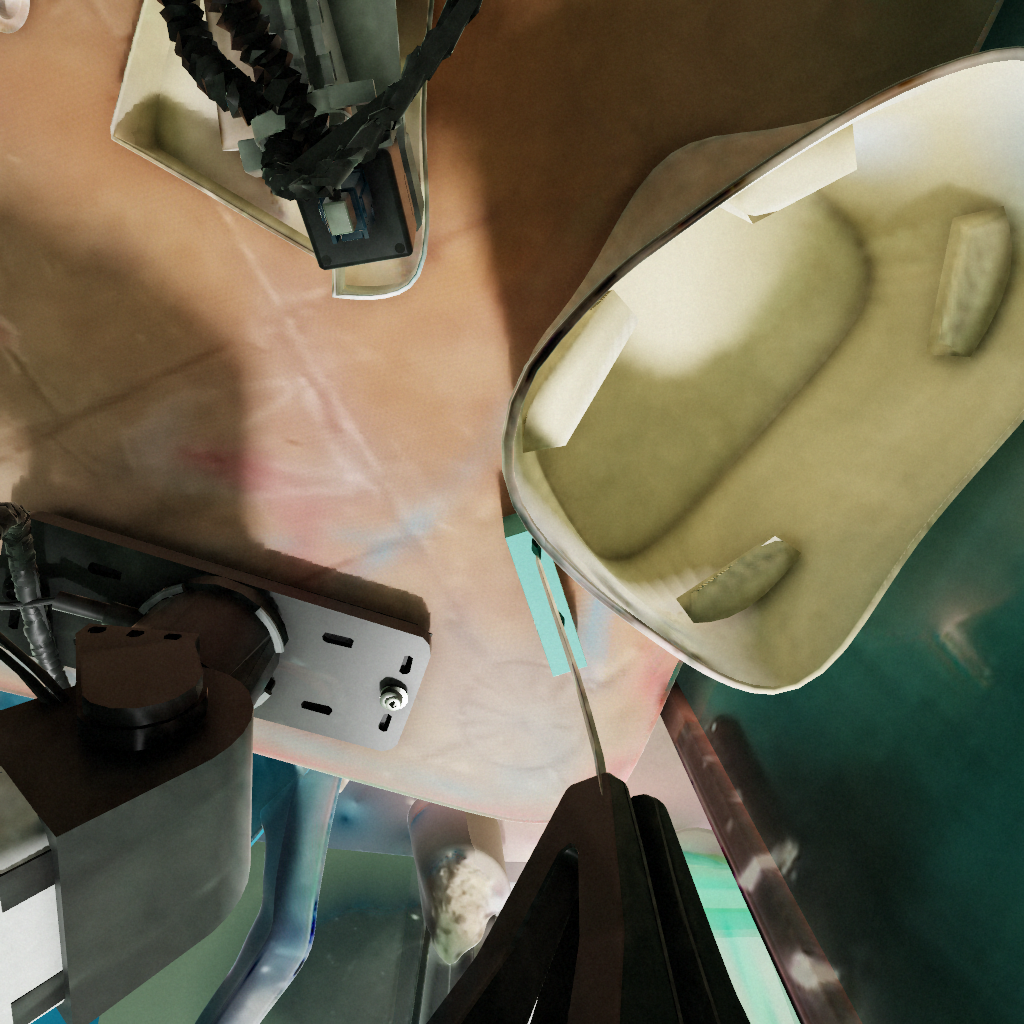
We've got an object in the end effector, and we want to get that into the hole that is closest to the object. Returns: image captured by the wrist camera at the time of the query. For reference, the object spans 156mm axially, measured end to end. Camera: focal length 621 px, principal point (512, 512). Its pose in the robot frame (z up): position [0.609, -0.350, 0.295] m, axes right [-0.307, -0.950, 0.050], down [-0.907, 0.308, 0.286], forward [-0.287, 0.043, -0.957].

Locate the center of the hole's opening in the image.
(536, 549)

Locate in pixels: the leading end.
(538, 561)

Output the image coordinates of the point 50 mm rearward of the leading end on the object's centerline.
(552, 612)

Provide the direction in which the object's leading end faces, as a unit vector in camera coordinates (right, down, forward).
[-0.06, -0.26, 0.96]

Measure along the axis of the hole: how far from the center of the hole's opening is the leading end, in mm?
27.1 mm

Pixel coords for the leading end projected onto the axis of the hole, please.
(542, 571)

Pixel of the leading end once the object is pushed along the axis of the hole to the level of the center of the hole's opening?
(532, 539)

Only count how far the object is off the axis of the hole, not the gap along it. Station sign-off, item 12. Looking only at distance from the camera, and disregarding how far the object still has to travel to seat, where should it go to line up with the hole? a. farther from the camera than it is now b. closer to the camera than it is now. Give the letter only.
a

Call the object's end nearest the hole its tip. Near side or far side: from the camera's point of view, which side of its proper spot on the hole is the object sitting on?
Near side

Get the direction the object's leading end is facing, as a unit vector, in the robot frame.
[-0.02, 0.02, -1.00]

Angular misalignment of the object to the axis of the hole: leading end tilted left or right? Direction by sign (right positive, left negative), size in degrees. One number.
-1

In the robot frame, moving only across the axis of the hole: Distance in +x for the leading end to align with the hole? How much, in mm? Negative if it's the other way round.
-5.0

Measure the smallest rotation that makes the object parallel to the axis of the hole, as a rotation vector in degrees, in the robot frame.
[-1, -1, 0]

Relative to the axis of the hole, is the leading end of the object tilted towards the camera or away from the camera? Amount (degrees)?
away, 1°

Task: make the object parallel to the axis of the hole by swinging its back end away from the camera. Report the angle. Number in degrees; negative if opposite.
1
